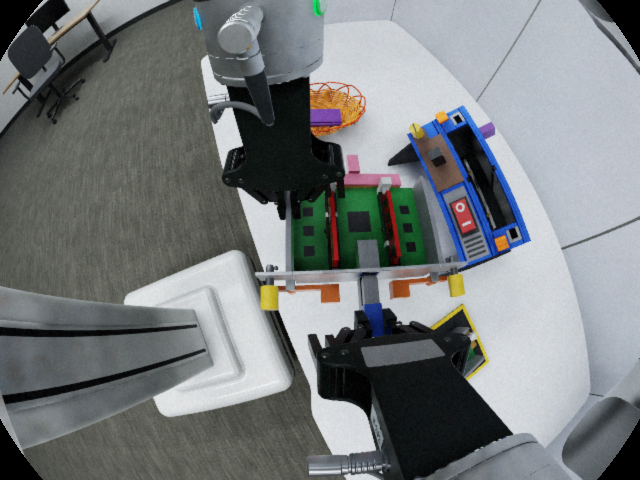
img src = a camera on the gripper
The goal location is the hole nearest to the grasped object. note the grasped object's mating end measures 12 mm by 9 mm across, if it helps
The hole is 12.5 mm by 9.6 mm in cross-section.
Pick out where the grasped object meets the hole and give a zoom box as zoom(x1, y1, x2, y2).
zoom(320, 230, 420, 330)
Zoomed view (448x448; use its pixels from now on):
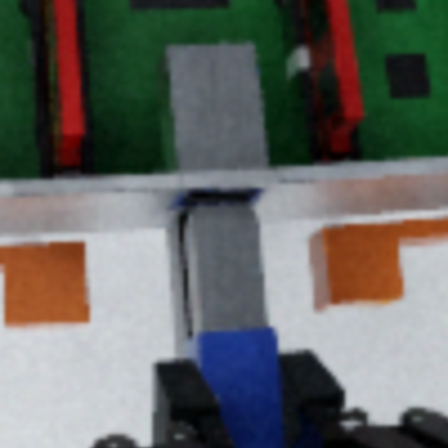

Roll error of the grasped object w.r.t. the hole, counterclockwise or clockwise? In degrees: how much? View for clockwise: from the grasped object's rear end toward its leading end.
Can't tell exactly from this view: probably between 22.0° clockwise and 11.0° counterclockwise. A closer look or another angle would help.

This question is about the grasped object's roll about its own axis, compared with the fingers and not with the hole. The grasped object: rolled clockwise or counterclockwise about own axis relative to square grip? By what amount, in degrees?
Hard to tell from this view: probably between 11.0° clockwise and 21.0° counterclockwise. A closer look or another angle would help.

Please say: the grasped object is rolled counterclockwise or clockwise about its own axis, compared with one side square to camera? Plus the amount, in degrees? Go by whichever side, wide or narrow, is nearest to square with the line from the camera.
Hard to tell from this view: probably between 19.0° clockwise and 13.0° counterclockwise. I'd look again from closer, or from another side.

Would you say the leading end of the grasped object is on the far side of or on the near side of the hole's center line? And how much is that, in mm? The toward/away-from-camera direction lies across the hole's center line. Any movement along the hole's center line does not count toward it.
Hard to tell from this view: somewhere between 15 mm to the near side and 2 mm to the far side. A closer look or another angle would help.

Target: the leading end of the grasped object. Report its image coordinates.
[219, 208]

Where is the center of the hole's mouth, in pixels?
[219, 198]

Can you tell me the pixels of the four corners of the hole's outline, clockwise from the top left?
[189, 193], [259, 190], [247, 202], [179, 205]

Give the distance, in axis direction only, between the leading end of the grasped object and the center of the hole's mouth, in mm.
3

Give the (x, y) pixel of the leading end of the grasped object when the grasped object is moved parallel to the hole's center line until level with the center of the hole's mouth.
[218, 193]

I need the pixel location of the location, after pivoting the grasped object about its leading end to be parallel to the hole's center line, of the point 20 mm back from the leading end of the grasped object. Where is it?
[228, 317]
